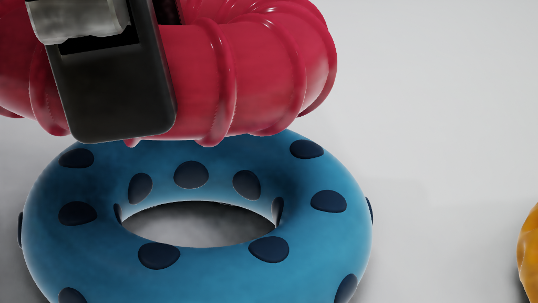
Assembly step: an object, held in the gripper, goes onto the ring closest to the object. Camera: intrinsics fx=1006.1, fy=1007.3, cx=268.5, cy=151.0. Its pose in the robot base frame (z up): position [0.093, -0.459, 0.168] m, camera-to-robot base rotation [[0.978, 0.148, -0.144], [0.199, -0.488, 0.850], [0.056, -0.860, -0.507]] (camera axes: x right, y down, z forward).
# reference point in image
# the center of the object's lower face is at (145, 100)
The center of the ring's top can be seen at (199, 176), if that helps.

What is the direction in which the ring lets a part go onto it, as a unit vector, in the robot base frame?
[0.00, 0.00, -1.00]
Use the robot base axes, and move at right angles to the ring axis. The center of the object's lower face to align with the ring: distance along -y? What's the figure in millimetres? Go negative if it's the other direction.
-3
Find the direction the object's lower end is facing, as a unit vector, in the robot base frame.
[0.00, -0.19, -0.98]
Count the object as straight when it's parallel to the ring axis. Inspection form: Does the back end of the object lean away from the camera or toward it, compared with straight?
The back end leans 11° away from the camera.
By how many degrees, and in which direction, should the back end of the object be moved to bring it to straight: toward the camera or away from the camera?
11°, toward the camera
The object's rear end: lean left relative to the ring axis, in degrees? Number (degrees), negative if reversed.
-3
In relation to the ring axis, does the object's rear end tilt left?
no
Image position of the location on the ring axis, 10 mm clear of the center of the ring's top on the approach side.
(199, 144)
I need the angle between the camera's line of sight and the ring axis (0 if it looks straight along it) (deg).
58°
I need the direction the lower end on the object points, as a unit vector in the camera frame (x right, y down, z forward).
[-0.09, 0.94, 0.33]
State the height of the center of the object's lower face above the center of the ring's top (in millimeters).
23 mm
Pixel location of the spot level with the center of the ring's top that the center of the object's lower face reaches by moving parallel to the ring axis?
(146, 173)
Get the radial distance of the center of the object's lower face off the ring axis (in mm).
14 mm
